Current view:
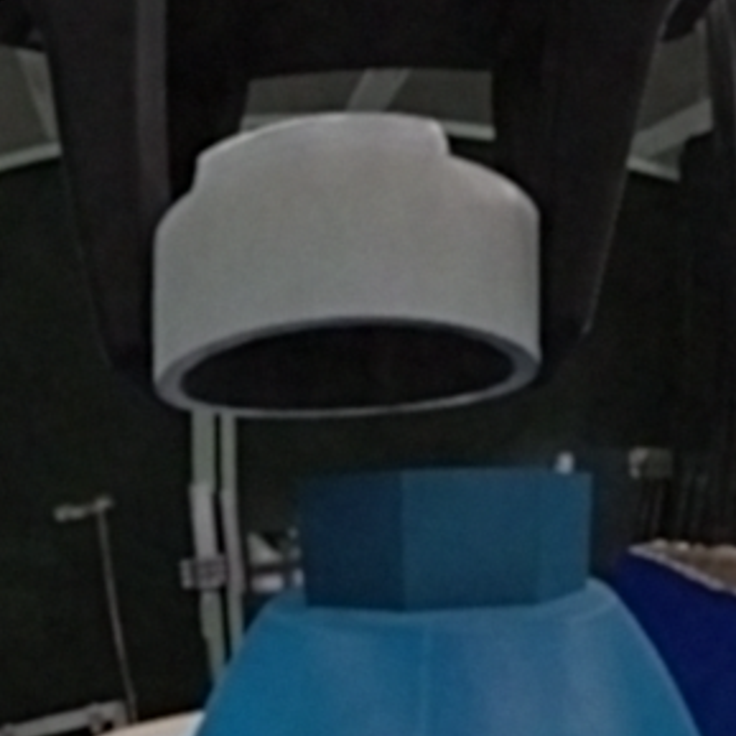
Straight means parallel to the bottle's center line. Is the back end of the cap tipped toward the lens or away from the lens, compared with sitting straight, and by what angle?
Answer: Away from the lens, 6.2°
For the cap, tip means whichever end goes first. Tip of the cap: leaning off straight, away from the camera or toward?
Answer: Toward
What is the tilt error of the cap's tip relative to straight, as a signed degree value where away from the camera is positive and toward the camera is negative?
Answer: -6.2°
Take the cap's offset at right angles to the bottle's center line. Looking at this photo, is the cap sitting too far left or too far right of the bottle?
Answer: It's sitting too far left.
